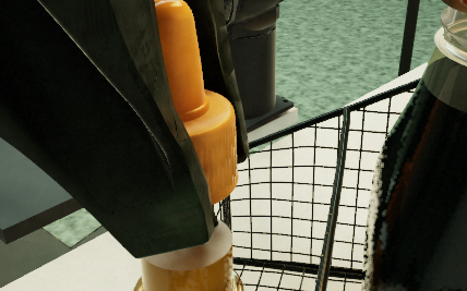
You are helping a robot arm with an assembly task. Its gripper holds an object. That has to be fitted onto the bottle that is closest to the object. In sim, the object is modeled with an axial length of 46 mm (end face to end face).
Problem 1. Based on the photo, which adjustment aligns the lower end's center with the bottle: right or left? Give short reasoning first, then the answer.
Lower end at [176, 179], bottle at [185, 239]
Gap along the axis ≈ 18.7 mm
Pushed straight on, it lands at [180, 237]
Its miss has a component of 4.7 px left
Scale that way ≈ 3.71 px/mm
Offset = 4.7 / 3.71 = 1.3 mm
=> Right
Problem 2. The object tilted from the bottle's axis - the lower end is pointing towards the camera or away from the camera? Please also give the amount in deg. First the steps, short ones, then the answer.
If it were straight, the object would be seen about 58° from end-on
It's seen about 59° from end-on
Its back end leans 59 - 58 = 1° away from the camera, so its lower end points towards the camera
=> Towards, 1 degree
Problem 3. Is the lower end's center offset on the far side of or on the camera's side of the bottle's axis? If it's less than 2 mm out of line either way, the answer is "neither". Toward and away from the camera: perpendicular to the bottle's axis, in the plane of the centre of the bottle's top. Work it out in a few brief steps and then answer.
Lower end at [176, 179], bottle at [185, 239]
Gap along the axis ≈ 18.7 mm
Pushed straight on, it lands at [180, 237]
Its miss has a component of 2.7 px away from the camera
Scale that way ≈ 2.25 px/mm
Offset = 2.7 / 2.25 = 1.2 mm
=> neither
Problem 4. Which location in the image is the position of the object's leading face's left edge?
[113, 183]
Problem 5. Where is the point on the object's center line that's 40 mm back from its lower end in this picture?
[165, 26]
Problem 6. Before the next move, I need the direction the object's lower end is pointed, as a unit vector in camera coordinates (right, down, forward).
[0.00, 0.85, 0.52]
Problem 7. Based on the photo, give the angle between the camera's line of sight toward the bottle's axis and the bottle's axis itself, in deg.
52 degrees
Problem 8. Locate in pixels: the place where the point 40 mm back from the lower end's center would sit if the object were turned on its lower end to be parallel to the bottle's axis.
[165, 27]
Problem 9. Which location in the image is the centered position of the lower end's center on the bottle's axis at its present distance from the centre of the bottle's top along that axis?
[181, 181]
